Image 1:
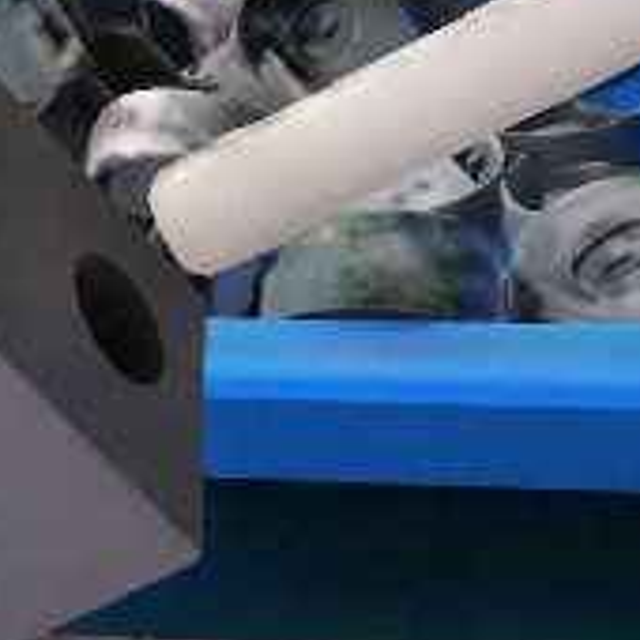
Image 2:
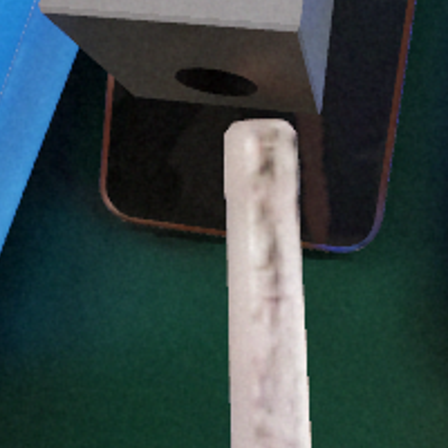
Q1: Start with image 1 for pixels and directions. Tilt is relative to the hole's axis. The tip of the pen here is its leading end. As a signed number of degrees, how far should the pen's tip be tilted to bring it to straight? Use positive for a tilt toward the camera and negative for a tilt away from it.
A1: -12°

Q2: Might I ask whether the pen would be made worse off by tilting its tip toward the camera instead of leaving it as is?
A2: Yes

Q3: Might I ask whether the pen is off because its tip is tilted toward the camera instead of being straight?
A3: Yes

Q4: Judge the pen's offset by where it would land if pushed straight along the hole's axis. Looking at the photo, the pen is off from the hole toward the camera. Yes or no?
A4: No

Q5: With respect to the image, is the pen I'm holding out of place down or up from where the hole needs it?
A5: up
